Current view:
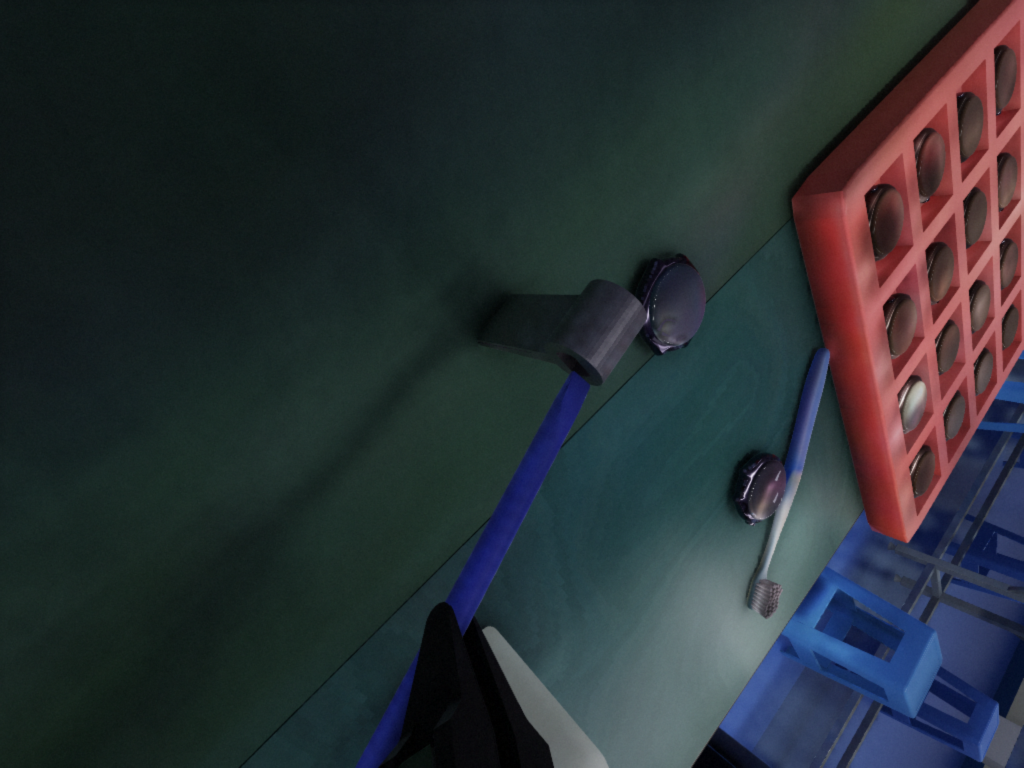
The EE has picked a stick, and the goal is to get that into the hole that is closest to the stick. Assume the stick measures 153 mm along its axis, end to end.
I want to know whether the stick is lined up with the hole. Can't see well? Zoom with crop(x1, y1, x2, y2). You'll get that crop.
crop(530, 350, 640, 460)
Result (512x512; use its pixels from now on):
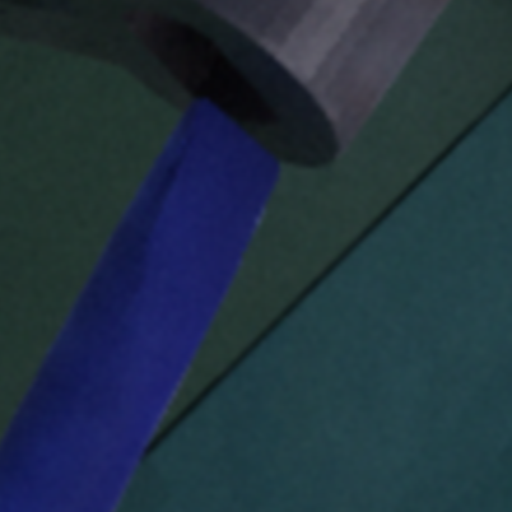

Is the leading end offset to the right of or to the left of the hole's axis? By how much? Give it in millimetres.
right, 5 mm

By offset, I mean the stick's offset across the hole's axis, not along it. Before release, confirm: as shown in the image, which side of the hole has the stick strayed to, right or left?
Right

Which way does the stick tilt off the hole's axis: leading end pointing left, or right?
left

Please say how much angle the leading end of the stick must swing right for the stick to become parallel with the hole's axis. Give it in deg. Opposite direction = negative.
6
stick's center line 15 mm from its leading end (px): (138, 320)

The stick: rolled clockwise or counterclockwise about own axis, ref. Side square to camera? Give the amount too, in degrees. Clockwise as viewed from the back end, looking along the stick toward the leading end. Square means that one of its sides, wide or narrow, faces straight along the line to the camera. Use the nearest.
clockwise, 33°
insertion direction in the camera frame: [0.58, -0.79, 0.21]
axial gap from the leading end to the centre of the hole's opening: 3 mm

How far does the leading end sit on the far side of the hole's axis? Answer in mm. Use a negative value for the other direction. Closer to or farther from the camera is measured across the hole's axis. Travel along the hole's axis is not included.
-3

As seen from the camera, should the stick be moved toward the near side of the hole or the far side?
far
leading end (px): (240, 130)
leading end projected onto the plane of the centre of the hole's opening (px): (263, 96)

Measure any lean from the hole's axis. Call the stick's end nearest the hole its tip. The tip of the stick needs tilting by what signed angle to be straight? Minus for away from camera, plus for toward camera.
+6°
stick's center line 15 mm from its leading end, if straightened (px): (113, 311)
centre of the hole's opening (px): (199, 67)
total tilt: 8°
